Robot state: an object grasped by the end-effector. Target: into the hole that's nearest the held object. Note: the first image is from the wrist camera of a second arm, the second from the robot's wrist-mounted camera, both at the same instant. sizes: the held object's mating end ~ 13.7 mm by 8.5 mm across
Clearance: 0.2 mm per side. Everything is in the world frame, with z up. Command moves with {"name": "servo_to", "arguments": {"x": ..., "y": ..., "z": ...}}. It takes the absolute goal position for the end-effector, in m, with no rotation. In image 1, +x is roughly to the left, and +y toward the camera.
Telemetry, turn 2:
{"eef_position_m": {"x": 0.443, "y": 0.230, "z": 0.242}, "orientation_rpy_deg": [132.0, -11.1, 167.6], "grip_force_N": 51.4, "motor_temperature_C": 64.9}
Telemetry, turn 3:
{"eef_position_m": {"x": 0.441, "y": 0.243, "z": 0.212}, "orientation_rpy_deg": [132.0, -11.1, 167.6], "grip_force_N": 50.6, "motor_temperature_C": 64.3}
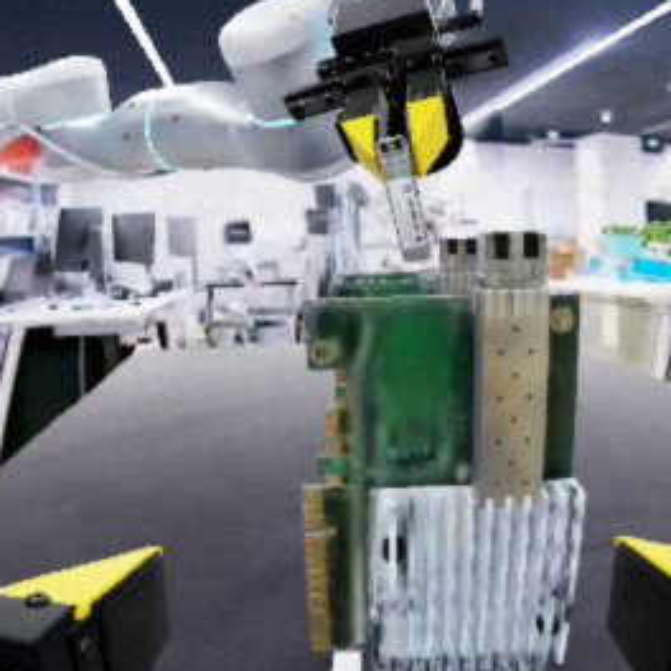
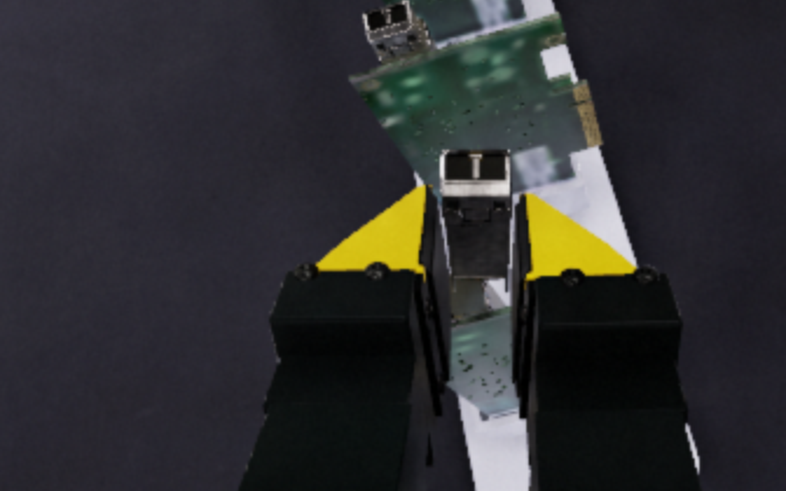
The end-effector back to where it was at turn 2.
{"name": "servo_to", "arguments": {"x": 0.443, "y": 0.230, "z": 0.242}}
